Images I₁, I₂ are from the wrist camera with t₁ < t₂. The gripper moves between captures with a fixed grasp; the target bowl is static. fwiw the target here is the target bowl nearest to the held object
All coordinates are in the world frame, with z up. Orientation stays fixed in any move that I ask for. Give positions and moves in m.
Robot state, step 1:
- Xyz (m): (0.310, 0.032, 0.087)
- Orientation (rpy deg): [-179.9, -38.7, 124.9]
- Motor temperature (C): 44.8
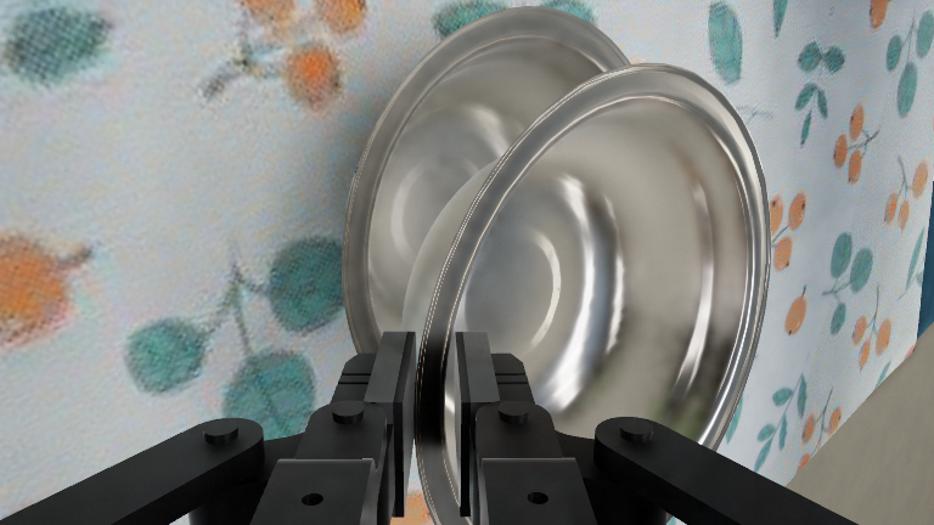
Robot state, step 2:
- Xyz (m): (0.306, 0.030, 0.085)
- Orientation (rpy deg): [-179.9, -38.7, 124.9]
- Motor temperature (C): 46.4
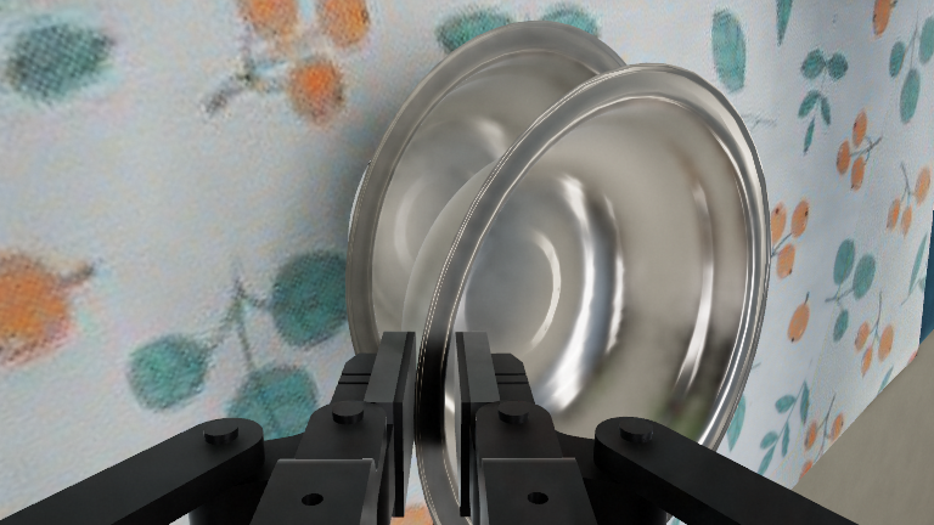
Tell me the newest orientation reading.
[-179.9, -38.7, 124.9]
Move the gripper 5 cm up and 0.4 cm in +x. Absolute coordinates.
(0.310, 0.030, 0.135)
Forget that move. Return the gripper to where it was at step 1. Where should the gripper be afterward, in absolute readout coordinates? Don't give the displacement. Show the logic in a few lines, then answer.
Now at (0.306, 0.030, 0.085)
Move by (0.004, 0.002, 0.002)
x: 0.306 + 0.004 = 0.310
y: 0.030 + 0.002 = 0.032
z: 0.085 + 0.002 = 0.087
=> (0.310, 0.032, 0.087)
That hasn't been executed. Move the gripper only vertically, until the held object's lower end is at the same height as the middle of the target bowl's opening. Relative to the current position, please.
(0.000, 0.000, -0.003)
